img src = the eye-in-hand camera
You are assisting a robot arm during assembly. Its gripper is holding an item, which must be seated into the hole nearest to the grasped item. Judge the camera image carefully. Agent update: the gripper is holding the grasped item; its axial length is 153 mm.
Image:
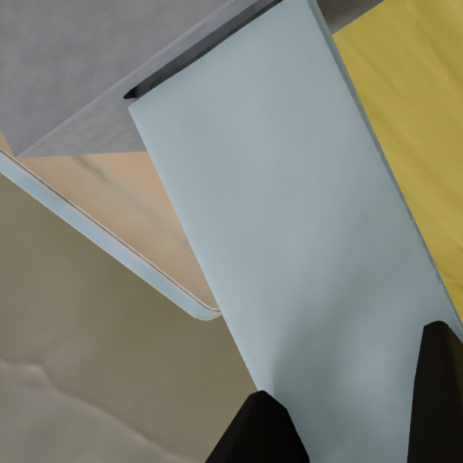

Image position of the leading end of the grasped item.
x=211, y=50
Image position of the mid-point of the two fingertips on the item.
x=358, y=375
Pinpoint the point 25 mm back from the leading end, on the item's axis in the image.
x=270, y=173
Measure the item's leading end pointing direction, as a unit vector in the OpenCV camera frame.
[-0.43, -0.90, -0.04]
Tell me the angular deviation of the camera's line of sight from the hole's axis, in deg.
71°
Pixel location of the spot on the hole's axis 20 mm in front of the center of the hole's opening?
x=264, y=136
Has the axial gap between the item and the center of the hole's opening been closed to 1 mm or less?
Yes
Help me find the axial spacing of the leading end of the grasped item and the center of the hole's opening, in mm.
0.9 mm
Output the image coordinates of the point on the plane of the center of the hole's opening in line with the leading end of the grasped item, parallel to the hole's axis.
x=209, y=45
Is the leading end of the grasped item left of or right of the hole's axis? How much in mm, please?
Left, 1.6 mm
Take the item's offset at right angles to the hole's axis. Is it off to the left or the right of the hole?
left
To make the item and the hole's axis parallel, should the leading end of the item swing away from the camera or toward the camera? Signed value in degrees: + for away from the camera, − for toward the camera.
-1
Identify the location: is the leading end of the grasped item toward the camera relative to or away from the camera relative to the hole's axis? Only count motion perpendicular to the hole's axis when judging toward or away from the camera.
Away
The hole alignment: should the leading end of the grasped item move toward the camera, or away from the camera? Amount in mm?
Toward, 3.4 mm
